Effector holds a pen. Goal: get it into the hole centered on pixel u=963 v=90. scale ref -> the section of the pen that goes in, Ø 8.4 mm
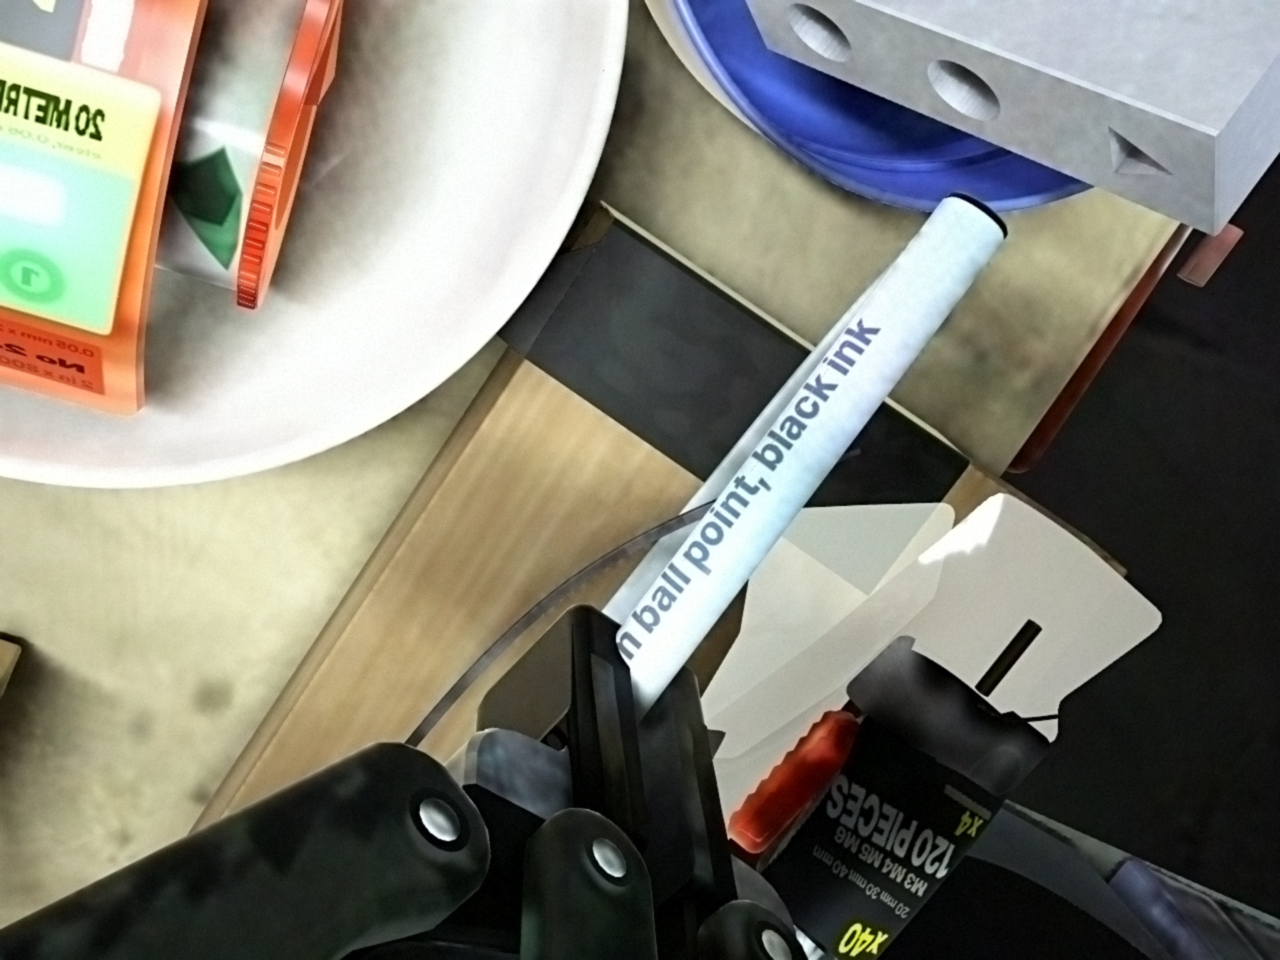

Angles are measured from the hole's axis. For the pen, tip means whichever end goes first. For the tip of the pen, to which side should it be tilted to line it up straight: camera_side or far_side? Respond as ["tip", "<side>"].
["tip", "far_side"]

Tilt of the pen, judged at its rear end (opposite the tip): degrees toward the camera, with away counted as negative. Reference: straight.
-7°

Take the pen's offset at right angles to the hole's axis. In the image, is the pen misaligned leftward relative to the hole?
No

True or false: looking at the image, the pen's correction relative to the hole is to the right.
False

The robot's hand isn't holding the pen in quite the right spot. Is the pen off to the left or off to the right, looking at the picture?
It's off to the right.

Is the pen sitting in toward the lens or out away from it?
in

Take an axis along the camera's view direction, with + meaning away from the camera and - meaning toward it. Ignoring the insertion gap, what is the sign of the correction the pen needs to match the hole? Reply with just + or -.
+

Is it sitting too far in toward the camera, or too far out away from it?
Too far in toward the camera
